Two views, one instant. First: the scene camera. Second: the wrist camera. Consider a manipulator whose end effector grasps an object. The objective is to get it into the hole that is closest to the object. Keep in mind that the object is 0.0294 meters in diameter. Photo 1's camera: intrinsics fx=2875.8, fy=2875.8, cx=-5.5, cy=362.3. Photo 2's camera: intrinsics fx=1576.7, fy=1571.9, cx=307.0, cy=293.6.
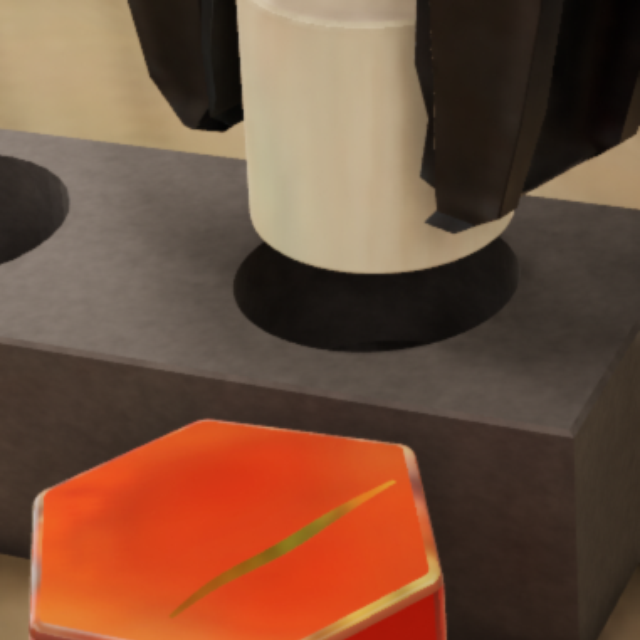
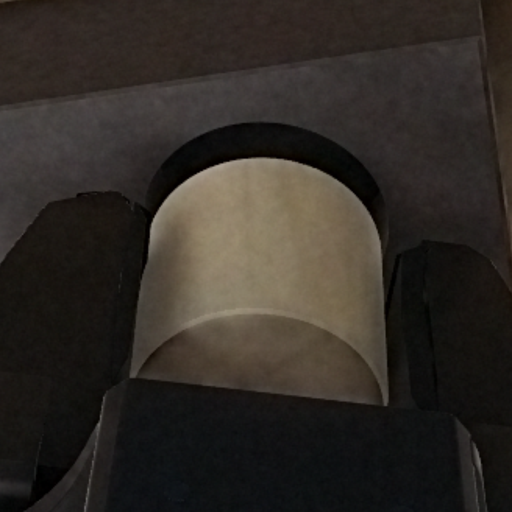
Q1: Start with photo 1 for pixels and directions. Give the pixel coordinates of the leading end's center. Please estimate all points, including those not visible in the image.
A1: (382, 208)
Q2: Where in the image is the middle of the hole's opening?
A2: (375, 277)
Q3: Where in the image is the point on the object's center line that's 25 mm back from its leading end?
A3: (375, 4)
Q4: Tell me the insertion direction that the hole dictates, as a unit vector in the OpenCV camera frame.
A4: [0.12, 0.85, 0.51]
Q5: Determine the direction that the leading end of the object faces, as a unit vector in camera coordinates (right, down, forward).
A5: [0.10, 0.84, 0.53]
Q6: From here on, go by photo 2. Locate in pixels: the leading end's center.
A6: (264, 254)
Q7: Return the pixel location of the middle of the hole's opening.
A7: (265, 228)
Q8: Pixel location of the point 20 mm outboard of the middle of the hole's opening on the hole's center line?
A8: (255, 323)
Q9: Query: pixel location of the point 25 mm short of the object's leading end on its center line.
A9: (257, 384)
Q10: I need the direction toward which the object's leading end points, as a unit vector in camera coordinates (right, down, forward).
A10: [0.01, -0.61, 0.79]
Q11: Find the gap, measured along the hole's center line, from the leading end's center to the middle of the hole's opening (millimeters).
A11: 8 mm
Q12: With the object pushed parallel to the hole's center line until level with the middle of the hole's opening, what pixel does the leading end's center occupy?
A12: (267, 217)
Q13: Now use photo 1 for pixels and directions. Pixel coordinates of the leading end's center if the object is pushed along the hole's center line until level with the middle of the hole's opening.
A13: (386, 271)
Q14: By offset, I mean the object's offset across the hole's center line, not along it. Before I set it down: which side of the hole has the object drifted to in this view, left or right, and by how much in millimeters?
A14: Right, 1 millimeter
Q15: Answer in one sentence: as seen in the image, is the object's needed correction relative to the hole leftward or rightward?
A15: Its needed correction is leftward.
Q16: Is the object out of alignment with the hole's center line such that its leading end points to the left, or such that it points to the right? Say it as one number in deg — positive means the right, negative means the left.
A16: -1
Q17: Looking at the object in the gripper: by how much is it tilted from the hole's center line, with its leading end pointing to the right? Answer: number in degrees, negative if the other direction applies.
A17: -1
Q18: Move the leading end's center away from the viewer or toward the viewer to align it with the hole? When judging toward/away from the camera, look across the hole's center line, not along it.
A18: toward
